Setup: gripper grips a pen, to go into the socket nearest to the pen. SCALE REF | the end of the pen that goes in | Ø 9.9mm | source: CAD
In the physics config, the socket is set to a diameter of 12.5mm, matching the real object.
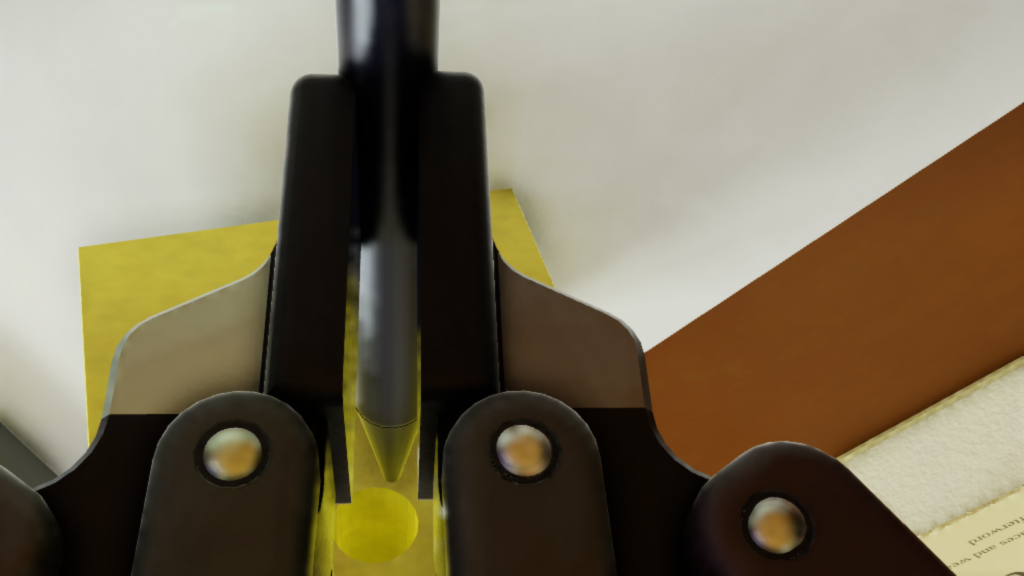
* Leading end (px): (392, 475)
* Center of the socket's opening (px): (375, 524)
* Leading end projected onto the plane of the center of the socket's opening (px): (391, 487)
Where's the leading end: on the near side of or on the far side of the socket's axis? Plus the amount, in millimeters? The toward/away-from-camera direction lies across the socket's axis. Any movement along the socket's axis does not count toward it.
Far side, 6 mm
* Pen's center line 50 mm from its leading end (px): (390, 235)
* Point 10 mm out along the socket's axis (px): (374, 486)
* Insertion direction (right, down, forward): [-0.08, 0.68, 0.73]
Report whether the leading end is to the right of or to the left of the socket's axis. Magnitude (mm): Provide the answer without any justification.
Right, 2 mm
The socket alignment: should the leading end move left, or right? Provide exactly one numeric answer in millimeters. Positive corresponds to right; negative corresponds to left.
-2
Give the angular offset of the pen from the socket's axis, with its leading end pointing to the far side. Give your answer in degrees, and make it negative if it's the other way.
1
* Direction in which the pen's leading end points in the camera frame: [-0.07, 0.68, 0.73]
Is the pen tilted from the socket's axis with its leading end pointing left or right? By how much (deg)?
Right, 1°
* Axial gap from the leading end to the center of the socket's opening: 3 mm
